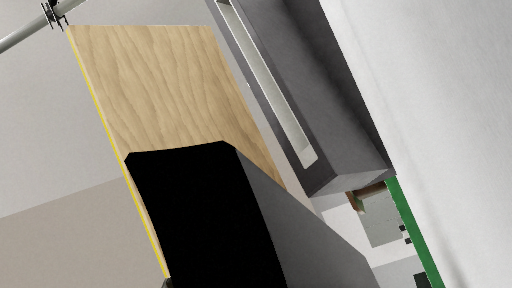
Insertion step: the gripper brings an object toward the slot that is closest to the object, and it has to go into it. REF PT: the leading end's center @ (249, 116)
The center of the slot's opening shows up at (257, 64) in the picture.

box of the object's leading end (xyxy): [205, 25, 298, 214]
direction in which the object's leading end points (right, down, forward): [0.69, -0.20, 0.70]
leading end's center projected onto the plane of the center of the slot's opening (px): (267, 117)
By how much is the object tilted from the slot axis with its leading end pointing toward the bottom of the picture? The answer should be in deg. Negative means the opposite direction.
-10
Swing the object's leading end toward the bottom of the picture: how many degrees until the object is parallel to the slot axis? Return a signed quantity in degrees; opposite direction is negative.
10
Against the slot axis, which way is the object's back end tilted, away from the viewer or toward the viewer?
toward
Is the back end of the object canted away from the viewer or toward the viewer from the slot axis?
toward
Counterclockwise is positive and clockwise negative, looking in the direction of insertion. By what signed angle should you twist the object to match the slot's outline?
+11°
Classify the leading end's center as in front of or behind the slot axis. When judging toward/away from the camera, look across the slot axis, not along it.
in front
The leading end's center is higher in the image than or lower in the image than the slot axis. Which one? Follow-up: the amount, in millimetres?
18.4 mm lower
